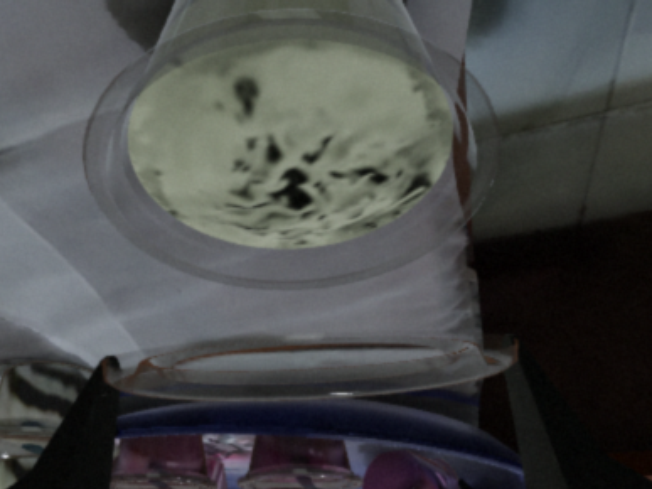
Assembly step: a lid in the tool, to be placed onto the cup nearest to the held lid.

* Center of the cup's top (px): [290, 196]
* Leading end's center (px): [305, 345]
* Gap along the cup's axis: 25.5 mm
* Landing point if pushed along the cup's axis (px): [302, 241]

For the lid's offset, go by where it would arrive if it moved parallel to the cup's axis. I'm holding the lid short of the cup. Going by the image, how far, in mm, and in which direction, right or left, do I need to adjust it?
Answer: 2.3 mm, left

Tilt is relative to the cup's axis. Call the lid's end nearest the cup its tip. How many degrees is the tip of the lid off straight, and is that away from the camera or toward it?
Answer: 27.4°, toward the camera

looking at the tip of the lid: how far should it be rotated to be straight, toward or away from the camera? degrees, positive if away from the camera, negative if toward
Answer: +27.4°

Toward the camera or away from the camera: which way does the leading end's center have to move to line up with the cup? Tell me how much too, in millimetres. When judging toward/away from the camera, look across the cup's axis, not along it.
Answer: 16.2 mm toward

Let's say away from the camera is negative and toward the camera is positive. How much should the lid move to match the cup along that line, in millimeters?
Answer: +16.2 mm

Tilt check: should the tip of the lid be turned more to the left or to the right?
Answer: right

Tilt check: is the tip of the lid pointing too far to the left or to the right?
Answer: left
